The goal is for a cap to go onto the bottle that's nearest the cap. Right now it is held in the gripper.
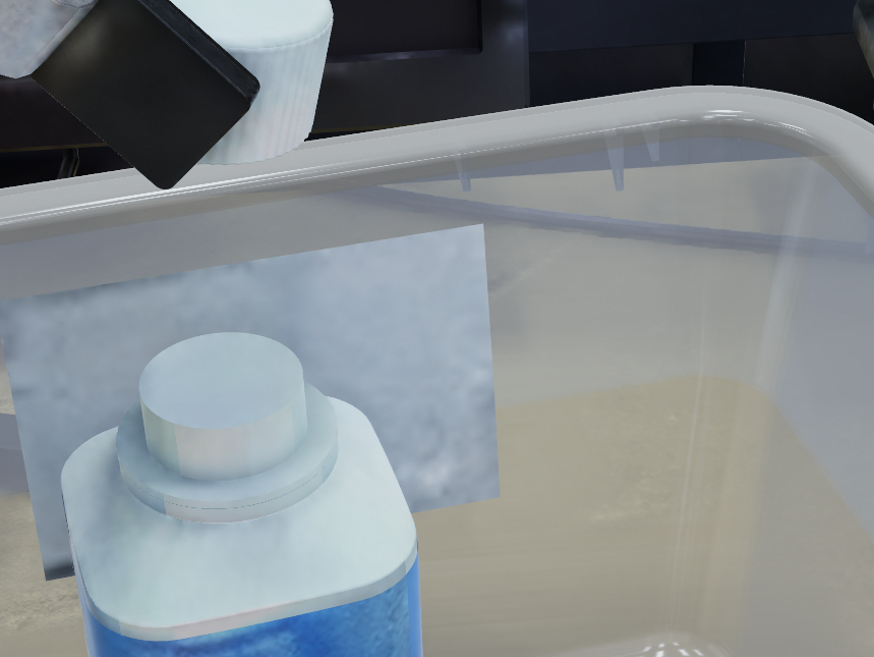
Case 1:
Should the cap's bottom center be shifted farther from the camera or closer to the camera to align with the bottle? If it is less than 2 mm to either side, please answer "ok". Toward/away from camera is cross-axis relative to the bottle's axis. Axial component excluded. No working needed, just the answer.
Closer
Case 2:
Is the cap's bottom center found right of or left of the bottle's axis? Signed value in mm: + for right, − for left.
-0.6
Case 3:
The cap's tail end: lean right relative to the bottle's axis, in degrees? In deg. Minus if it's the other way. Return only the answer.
14.6
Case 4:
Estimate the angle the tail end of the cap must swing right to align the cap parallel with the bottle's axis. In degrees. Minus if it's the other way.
-14.6
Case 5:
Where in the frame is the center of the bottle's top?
(221, 379)
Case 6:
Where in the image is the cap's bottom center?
(186, 101)
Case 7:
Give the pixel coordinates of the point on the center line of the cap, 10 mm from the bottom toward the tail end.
(196, 44)
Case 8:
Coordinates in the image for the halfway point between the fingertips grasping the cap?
(261, 80)
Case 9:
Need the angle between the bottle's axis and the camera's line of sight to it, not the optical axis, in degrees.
54.4
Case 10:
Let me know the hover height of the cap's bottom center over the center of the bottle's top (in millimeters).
50.3
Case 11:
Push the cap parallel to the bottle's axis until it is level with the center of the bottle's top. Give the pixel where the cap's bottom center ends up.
(215, 359)
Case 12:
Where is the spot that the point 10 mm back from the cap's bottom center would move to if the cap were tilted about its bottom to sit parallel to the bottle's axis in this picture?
(179, 44)
